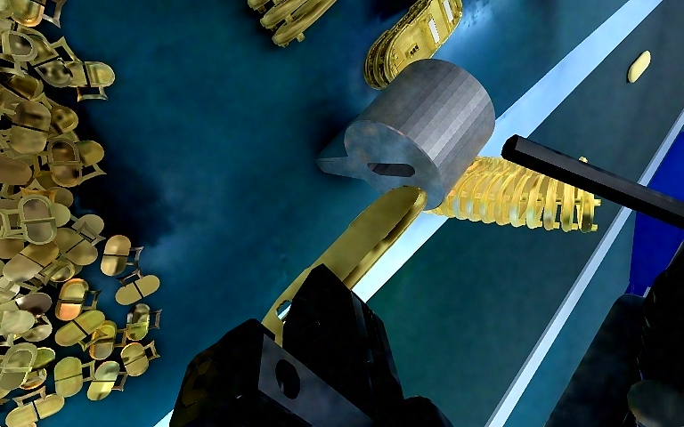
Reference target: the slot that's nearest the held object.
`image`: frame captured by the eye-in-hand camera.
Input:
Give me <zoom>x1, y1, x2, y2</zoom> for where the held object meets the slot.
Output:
<zoom>200, 57, 570, 427</zoom>
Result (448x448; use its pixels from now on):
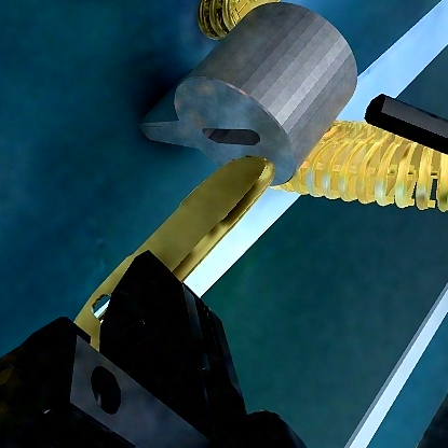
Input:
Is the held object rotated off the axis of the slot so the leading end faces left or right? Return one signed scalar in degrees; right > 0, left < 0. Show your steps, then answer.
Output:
Leading end at (260, 158)
50 mm back along its center line: (176, 247)
If it were straight, that would be at (185, 253)
The difference has a component of 10.3 px left
At about 2.73 px/mm, that's 10.3 / 2.73 = 3.8 mm
Its back end leans asin(3.8 / 50) = 4° that way, so its leading end points right
Final answer: 4
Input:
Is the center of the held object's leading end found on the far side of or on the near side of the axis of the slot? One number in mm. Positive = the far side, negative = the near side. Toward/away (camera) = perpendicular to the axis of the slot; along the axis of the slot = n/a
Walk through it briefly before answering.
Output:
Leading end at (260, 158), slot at (230, 136)
Gap along the axis ≈ 2.8 mm
Pushed straight in, it lands at (264, 154)
Its miss has a component of 7.4 px to the near side
Scale that way ≈ 1.22 px/mm
Offset = 7.4 / 1.22 = 6.1 mm
Final answer: -6.1
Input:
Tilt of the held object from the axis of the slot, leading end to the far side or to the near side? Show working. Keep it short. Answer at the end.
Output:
If it were straight, the held object would be seen about 61° from end-on
It's seen about 63° from end-on
Its back end leans 63 - 61 = 2° to the far side, so its leading end points to the near side
Final answer: near side
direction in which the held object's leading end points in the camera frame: [0.68, -0.68, 0.27]
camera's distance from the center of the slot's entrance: 17.6 cm
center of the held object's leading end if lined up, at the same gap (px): (226, 141)
